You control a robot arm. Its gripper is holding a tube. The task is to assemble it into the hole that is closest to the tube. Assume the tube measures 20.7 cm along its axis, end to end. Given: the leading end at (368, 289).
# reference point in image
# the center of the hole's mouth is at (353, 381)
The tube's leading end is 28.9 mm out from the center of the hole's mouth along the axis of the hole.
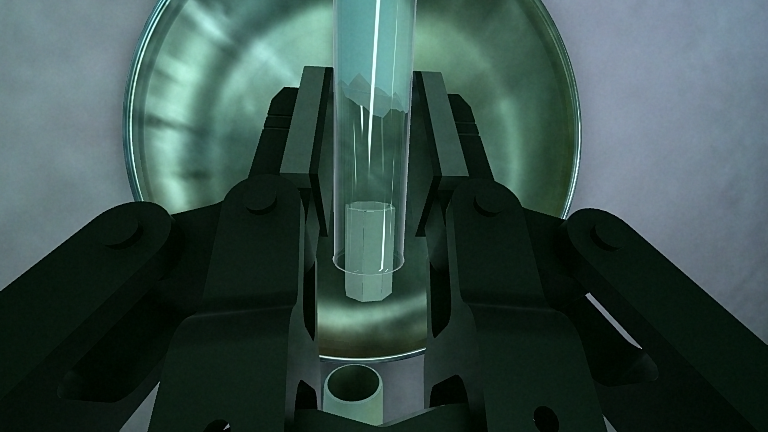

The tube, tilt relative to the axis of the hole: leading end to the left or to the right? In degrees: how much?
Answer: 0°
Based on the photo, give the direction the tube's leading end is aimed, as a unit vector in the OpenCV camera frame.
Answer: [-0.03, 0.97, 0.24]
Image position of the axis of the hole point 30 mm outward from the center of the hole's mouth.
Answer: (355, 290)
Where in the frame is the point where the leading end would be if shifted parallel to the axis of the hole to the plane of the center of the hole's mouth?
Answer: (365, 375)
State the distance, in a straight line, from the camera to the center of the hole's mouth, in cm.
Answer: 10.8 cm
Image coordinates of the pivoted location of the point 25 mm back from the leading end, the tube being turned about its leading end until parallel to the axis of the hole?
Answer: (370, 208)
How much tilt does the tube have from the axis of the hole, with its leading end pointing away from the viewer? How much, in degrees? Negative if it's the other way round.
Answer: 4
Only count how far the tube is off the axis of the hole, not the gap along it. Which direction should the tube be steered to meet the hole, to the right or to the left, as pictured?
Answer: It should be steered to the left.
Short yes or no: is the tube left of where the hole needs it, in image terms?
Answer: No
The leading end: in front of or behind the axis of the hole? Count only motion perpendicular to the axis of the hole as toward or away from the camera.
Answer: behind
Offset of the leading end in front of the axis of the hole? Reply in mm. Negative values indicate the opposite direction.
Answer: -3
